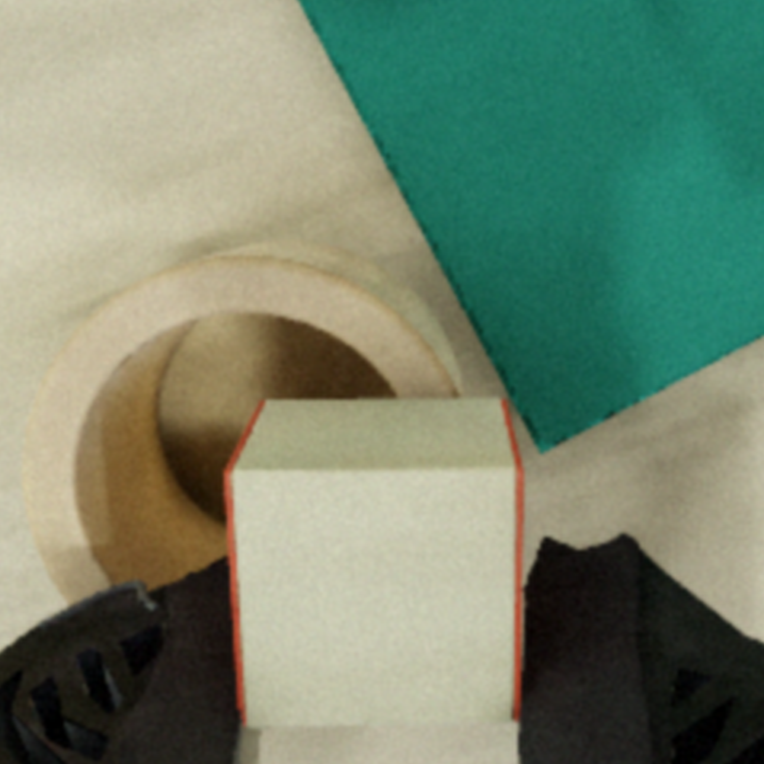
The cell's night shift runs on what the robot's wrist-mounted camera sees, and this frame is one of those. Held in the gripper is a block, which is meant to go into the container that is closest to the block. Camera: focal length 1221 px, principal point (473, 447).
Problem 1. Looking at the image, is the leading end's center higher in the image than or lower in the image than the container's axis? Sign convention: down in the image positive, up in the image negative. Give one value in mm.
+2.4

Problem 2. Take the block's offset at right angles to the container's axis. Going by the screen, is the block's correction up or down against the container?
The correction is up on the screen.

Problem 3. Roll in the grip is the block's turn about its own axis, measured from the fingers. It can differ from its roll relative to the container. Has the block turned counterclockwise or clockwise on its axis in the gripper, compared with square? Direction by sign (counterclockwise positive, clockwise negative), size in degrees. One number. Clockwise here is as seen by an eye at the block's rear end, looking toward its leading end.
-1

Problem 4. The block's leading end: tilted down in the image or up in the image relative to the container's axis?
up

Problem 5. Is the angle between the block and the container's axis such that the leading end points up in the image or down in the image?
up

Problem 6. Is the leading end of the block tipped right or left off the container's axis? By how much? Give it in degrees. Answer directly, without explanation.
0°
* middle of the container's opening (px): (250, 486)
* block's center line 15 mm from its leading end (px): (381, 552)
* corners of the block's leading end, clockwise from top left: (260, 399), (505, 397), (503, 612), (271, 615)
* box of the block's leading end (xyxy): [260, 397, 505, 615]
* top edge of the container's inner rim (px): (243, 311)
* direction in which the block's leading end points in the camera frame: [-0.04, -0.29, 0.96]
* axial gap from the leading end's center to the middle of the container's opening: 3.1 mm
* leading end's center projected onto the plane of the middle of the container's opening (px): (386, 502)
